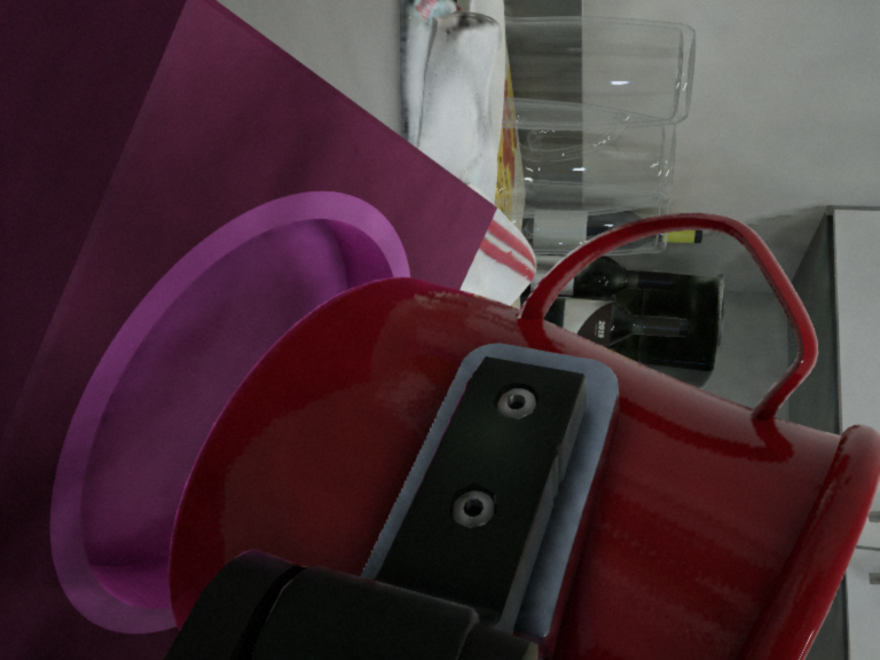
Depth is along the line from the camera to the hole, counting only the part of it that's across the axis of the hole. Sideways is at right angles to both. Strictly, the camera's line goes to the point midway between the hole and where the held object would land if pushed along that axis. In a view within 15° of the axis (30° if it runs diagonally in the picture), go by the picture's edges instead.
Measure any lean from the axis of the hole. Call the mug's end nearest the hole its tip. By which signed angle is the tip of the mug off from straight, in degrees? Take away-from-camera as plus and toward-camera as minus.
+3.5°
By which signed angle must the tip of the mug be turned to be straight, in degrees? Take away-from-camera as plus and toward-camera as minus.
-3.5°
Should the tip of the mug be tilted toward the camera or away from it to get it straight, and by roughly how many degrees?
Toward the camera, 3.5°
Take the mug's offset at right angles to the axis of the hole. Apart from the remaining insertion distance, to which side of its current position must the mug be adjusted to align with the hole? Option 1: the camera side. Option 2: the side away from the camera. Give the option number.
1
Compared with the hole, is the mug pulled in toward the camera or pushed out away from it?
Pushed out
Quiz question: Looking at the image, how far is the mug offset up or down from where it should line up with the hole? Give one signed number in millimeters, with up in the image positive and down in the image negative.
-1.0 mm
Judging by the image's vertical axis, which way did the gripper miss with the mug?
Down
